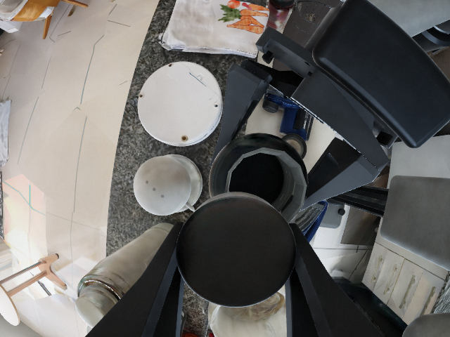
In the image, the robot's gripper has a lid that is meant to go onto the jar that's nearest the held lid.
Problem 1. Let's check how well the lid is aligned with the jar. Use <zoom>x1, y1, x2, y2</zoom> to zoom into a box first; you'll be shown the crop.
<zoom>110, 50, 390, 330</zoom>
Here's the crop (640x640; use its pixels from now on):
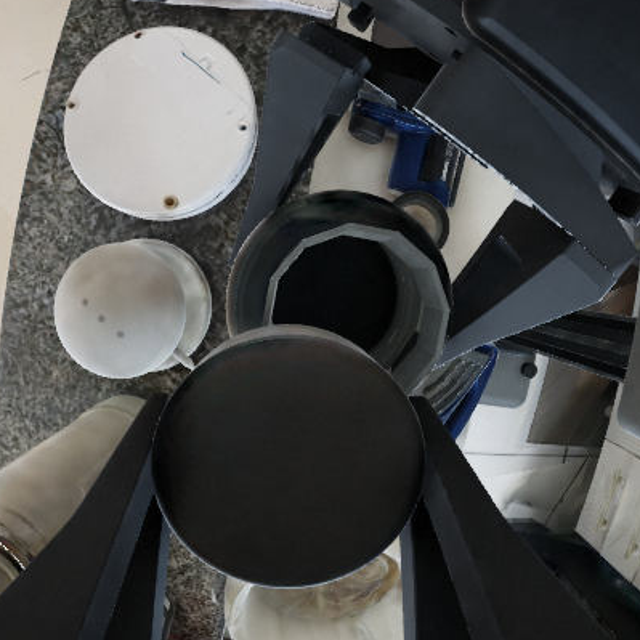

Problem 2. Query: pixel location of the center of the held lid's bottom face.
(287, 439)

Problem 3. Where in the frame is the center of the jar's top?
(358, 319)

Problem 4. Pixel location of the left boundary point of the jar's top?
(262, 319)

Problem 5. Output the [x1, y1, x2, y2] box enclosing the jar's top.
[262, 224, 448, 411]

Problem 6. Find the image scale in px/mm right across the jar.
4.6

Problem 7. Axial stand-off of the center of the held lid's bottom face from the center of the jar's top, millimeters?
Unclear when looking along the axis: roughly 5 to 17 mm. A side view would settle it.

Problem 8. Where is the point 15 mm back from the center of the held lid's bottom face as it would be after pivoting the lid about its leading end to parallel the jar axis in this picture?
(288, 467)

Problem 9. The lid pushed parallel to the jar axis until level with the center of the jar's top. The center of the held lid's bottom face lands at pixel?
(287, 425)

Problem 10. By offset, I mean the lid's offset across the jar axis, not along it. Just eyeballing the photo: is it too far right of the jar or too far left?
It's too far left.

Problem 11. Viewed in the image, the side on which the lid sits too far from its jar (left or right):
Left

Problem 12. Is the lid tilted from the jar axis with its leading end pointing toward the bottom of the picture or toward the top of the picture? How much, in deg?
1 degree down

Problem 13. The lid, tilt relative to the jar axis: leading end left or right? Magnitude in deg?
1 degree left

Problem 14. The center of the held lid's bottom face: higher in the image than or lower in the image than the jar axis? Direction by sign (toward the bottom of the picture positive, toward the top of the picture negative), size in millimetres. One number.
23.2

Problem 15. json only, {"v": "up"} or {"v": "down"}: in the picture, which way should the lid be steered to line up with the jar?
{"v": "up"}
